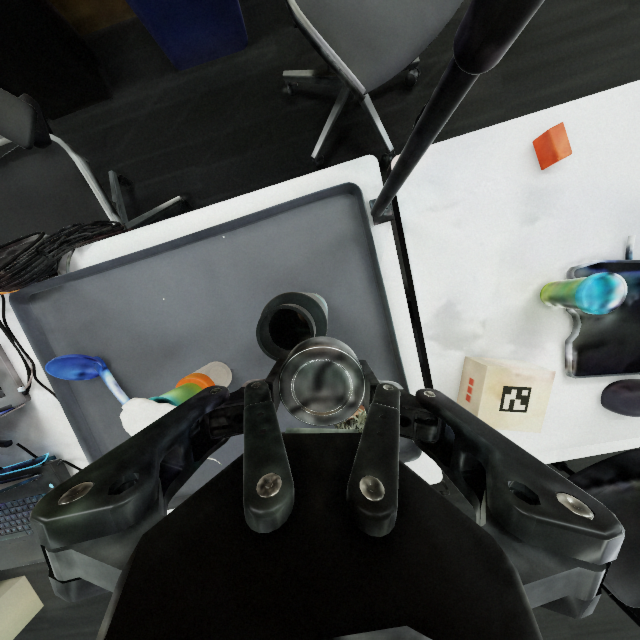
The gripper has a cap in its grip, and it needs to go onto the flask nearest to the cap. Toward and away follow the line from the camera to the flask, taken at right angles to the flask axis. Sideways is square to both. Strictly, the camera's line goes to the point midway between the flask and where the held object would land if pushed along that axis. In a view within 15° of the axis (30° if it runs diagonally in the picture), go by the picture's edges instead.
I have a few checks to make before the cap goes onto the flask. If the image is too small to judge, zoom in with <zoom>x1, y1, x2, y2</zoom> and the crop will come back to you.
<zoom>220, 280, 420, 480</zoom>
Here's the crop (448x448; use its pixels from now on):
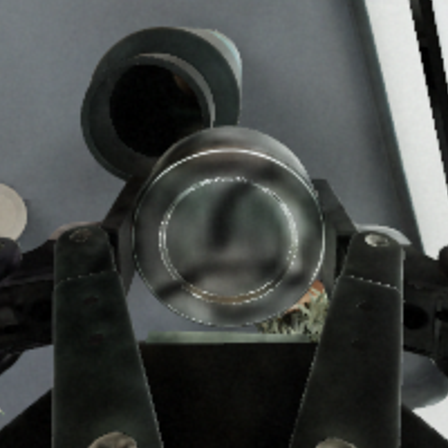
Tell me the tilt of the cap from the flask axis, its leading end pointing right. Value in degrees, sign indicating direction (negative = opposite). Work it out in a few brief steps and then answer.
Leading end at [228, 207]
20 mm back along its center line: [228, 239]
If it were straight, that would be at [226, 236]
The difference has a component of 2.6 px right
At about 3.47 px/mm, that's 2.6 / 3.47 = 0.7 mm
Its back end leans asin(0.7 / 20) = 2° that way, so its leading end points left
Answer: -2
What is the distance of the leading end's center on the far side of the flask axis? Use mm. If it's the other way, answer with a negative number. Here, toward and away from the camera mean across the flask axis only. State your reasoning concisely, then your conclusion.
Leading end at [228, 207], flask at [145, 122]
Gap along the axis ≈ 17.0 mm
Pushed straight on, it lands at [229, 188]
Its miss has a component of 28.1 px away from the camera
Scale that way ≈ 2.59 px/mm
Offset = 28.1 / 2.59 = 10.8 mm
Answer: +10.8
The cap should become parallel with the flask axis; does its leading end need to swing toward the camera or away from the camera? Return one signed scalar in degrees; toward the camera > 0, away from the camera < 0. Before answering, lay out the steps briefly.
If it were straight, the cap would be seen about 24° from end-on
It's seen about 26° from end-on
Its back end leans 26 - 24 = 2° away from the camera, so its leading end points toward the camera
Answer: -2
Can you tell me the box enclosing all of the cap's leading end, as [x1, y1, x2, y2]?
[144, 126, 313, 283]
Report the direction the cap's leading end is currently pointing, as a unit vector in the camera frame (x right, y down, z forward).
[0.02, -0.18, 0.98]
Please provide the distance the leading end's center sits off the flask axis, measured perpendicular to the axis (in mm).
40.2 mm
